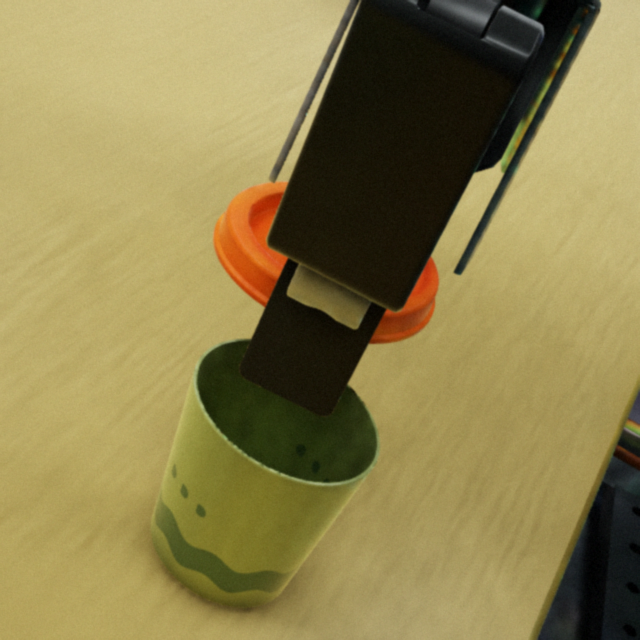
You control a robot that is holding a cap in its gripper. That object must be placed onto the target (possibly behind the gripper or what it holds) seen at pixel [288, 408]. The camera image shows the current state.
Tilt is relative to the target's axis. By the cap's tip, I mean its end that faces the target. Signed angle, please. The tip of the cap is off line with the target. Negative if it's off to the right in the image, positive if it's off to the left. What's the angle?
-4°

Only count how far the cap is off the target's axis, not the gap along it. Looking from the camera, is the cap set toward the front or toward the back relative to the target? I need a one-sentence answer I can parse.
It is set toward the back.

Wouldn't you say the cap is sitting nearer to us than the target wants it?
No

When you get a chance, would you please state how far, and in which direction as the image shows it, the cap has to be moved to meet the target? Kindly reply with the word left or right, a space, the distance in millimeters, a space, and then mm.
right 7.7 mm
